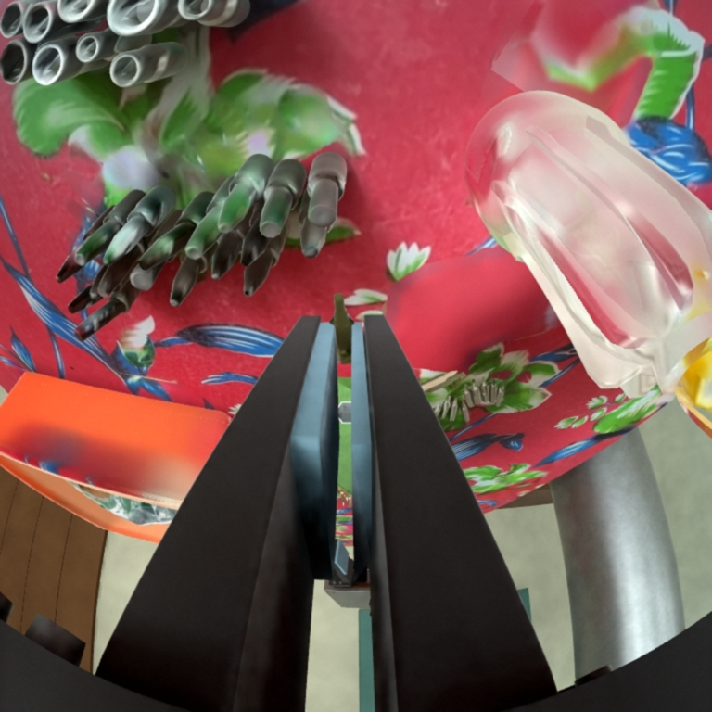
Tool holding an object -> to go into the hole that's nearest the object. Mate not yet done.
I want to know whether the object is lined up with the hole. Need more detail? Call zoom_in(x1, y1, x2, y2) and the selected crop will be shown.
zoom_in(250, 280, 440, 470)
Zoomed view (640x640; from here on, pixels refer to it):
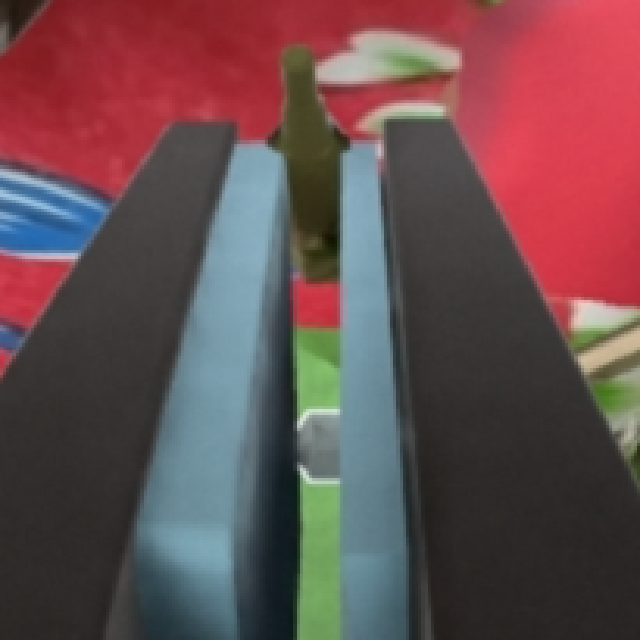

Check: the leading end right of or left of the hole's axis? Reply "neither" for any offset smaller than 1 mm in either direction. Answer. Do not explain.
Right

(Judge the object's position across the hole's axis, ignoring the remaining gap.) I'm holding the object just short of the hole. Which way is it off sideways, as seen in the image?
Right.

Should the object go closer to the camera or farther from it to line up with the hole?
Farther

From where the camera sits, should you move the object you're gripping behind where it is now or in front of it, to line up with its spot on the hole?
Behind

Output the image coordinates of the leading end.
(323, 261)

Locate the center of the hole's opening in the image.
(333, 446)

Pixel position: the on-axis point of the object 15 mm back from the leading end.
(309, 153)

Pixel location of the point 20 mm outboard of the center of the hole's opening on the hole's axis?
(322, 389)

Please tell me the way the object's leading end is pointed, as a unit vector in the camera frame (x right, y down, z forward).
[0.03, 0.42, 0.90]

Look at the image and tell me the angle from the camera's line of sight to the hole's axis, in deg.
17 deg

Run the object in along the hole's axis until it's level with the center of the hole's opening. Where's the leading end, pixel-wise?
(353, 471)

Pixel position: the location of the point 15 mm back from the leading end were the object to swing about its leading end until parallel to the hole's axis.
(308, 151)
